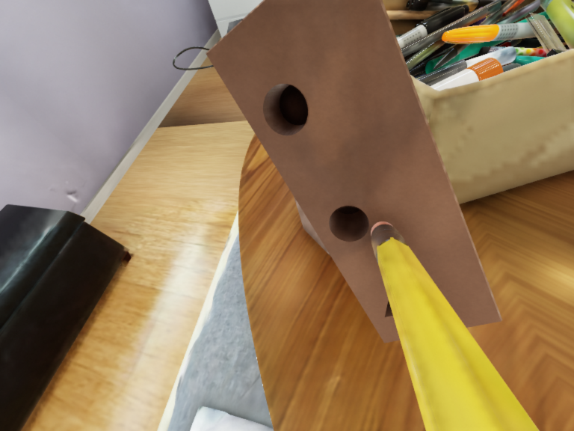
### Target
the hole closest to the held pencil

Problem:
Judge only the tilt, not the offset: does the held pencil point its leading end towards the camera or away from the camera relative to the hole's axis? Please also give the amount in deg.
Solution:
16° away
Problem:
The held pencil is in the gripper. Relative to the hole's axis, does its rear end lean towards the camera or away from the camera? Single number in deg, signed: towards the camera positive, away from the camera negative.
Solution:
16
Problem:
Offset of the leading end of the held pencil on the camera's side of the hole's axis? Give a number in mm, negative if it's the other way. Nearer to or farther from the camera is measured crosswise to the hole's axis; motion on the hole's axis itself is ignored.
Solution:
0.9
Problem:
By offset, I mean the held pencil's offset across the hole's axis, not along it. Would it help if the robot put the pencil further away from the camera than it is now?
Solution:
Yes
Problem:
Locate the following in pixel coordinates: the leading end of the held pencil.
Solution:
(382, 232)
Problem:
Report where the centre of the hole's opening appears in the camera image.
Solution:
(348, 224)
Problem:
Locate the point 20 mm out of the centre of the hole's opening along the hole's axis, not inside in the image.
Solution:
(349, 262)
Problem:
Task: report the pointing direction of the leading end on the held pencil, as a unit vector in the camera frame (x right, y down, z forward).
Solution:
[0.24, -0.19, 0.95]
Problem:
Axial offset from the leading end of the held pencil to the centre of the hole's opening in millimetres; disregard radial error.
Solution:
8.9 mm
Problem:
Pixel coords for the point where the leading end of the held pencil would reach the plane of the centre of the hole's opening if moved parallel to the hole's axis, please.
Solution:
(378, 218)
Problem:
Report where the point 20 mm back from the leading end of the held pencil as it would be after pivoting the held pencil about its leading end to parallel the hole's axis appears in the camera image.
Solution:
(395, 281)
